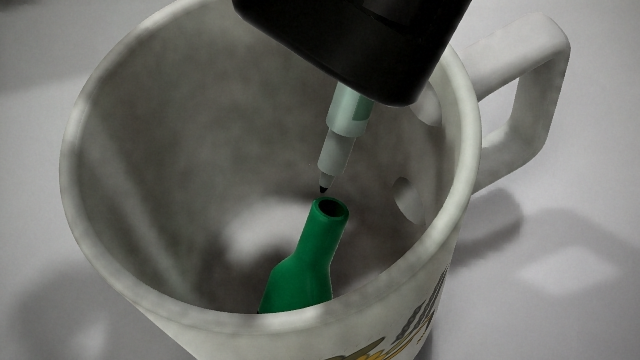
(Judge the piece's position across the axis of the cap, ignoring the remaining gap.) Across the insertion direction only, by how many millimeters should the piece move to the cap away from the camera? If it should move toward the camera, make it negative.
+1.3 mm

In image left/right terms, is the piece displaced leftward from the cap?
Yes

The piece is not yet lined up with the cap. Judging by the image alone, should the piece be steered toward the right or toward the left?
Toward the right

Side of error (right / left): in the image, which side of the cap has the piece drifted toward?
Left
